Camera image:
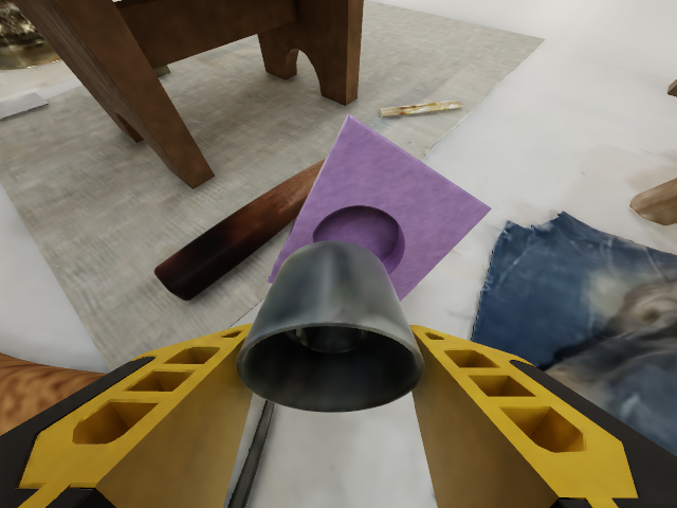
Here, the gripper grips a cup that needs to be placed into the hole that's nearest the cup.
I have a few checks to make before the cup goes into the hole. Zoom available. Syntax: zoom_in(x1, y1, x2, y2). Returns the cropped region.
zoom_in(170, 110, 500, 440)
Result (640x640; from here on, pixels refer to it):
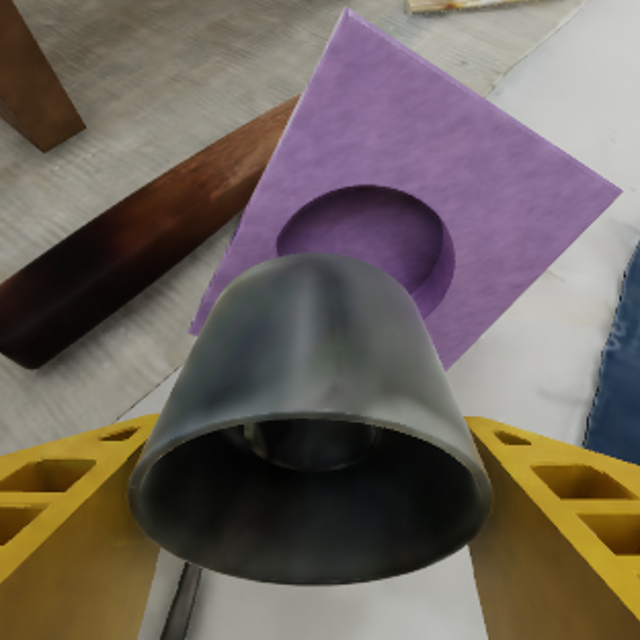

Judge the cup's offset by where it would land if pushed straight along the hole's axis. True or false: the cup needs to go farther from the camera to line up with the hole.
True

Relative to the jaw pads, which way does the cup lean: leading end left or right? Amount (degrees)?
0 deg

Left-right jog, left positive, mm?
-14 mm

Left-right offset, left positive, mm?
14 mm

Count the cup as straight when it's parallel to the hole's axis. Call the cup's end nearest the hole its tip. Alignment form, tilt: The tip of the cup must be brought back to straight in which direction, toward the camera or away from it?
The tip must be brought back 4° away from the camera.

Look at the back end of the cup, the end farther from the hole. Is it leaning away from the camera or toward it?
Away

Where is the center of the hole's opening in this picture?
[362, 272]

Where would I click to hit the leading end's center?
[316, 335]

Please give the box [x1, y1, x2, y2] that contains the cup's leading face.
[211, 249, 420, 400]

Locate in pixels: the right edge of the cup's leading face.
[420, 331]

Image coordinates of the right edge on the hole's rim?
[454, 268]

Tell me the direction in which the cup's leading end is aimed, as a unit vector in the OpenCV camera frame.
[0.00, -0.60, 0.80]

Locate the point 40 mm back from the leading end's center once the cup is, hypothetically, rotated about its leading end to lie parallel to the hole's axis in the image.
[310, 491]

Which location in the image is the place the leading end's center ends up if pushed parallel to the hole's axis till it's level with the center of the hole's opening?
[318, 263]
